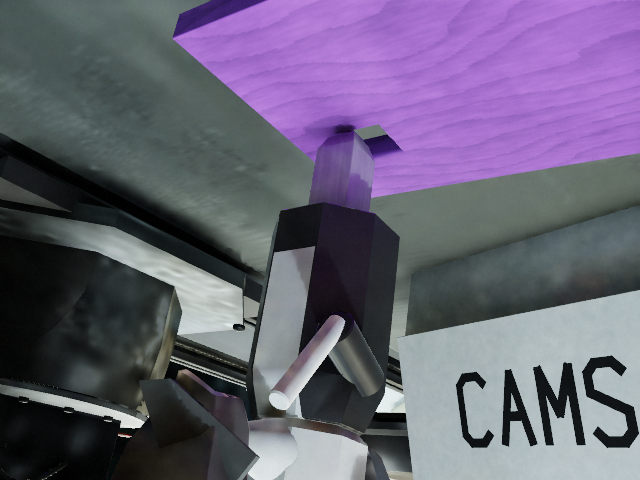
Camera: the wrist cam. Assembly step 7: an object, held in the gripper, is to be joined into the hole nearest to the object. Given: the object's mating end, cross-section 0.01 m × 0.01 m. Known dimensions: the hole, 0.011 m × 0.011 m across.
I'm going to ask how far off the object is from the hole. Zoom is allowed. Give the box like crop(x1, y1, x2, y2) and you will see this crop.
crop(240, 80, 470, 310)
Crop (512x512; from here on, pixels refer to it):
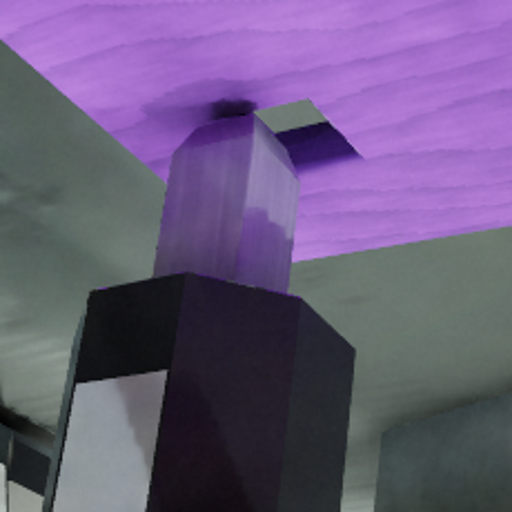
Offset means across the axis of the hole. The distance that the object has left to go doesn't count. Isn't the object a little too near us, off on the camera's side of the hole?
Yes
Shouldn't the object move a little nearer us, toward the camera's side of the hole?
No
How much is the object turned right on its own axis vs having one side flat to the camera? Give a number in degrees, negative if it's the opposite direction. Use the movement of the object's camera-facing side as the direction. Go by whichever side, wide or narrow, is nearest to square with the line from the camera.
-35.6
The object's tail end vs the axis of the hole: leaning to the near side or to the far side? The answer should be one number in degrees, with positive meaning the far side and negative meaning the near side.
-2.4
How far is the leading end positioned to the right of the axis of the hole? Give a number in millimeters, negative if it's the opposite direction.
-4.8
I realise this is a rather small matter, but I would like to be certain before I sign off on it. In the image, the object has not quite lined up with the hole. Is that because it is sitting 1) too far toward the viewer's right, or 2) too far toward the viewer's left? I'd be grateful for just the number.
2
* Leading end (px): [241, 137]
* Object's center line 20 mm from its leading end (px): [217, 305]
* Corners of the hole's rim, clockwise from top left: [212, 124], [307, 102], [360, 159], [268, 178]
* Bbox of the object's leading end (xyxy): [188, 107, 294, 165]
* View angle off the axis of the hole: 58.3 degrees
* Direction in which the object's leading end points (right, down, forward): [0.14, -0.89, 0.43]
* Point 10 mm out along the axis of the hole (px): [275, 223]
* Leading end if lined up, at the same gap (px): [283, 162]
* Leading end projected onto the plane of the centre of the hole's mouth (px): [244, 116]
